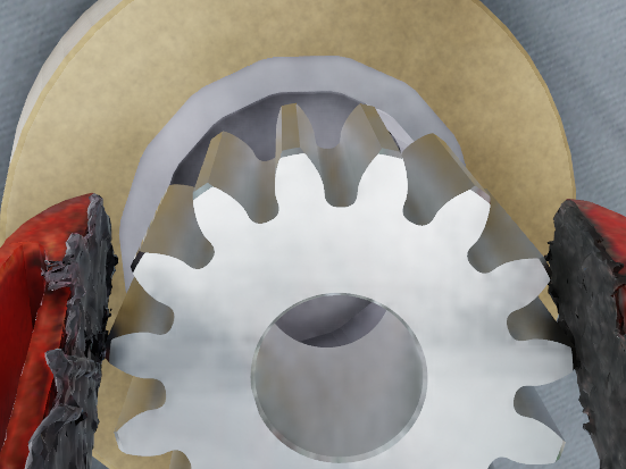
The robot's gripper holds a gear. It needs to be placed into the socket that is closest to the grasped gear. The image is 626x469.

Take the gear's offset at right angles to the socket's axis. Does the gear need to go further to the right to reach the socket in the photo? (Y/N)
Y
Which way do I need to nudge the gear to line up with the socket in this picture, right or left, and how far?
Right, 5 mm
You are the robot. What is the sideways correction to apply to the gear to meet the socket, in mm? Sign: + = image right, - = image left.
+5 mm
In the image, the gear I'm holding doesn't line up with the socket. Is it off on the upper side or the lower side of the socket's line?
upper
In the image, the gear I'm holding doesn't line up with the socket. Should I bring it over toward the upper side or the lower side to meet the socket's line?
lower
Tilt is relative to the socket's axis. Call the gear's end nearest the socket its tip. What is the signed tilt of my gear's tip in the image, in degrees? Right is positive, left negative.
13°
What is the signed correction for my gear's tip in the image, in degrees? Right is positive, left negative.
-13°
